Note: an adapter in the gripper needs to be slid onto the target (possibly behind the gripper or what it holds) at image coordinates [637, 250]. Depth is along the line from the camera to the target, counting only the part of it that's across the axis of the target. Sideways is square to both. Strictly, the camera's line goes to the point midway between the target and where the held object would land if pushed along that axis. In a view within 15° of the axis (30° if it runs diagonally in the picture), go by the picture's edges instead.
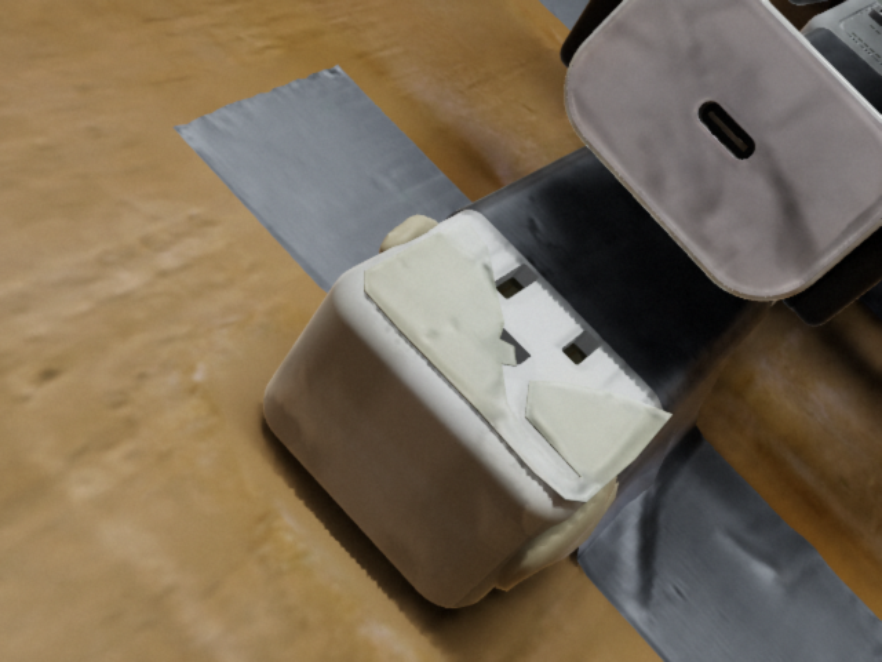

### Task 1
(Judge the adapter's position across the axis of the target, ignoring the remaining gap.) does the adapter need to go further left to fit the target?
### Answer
no
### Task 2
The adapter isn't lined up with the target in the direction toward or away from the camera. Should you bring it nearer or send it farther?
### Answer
Farther
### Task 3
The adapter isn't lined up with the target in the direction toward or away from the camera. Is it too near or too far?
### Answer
Too near
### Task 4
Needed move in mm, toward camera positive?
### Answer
-4 mm
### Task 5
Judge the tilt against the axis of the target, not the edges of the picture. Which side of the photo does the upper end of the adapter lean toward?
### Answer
The right.
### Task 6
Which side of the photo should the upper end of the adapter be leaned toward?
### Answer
The left.
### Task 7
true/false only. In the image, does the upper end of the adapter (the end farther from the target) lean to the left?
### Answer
false
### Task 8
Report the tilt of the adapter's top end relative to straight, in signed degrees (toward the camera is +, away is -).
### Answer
-19°
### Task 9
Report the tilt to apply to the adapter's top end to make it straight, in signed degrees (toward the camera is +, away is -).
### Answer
+19°
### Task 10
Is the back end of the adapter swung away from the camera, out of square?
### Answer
Yes
